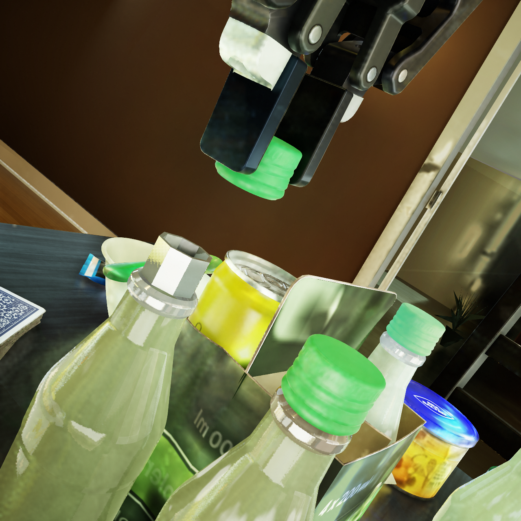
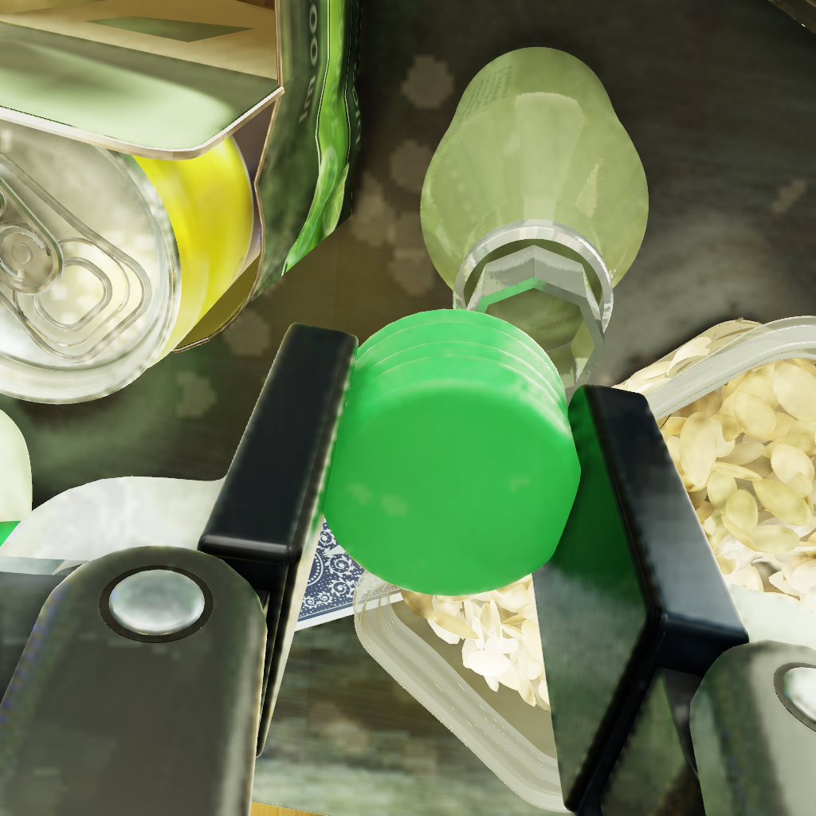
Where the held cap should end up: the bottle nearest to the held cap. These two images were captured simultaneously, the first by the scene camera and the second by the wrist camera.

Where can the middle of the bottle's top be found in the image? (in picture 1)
(186, 246)
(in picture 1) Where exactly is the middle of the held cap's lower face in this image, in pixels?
(247, 184)
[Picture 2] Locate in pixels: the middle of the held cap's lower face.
(449, 408)
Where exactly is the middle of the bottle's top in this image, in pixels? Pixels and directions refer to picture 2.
(532, 345)
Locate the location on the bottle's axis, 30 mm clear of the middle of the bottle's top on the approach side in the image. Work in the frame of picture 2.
(531, 456)
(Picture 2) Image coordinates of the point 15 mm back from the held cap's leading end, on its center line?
(449, 482)
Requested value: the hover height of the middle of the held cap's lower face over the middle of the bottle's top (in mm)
28.1 mm
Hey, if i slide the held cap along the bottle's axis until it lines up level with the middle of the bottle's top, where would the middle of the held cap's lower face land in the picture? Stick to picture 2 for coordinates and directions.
(466, 314)
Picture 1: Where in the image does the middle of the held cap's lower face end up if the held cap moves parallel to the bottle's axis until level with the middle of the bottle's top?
(210, 253)
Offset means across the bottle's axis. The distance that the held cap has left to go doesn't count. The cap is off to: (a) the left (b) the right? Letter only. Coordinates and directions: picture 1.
b
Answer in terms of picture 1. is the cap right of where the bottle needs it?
yes
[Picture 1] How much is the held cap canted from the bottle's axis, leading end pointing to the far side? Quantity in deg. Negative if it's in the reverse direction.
4.1
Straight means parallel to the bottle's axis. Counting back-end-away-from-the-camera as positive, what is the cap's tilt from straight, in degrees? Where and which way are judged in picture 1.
-4.1 degrees
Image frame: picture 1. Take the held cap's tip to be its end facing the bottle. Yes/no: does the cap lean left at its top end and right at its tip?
yes
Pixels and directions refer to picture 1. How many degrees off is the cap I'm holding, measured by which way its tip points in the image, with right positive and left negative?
2.5°
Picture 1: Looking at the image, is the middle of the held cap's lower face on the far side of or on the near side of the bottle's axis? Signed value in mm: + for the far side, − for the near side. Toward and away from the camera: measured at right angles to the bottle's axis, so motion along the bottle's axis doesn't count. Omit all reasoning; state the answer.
6.4
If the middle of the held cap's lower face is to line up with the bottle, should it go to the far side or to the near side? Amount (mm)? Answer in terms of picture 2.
Far side, 4.1 mm
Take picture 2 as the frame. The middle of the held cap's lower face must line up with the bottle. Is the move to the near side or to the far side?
Far side
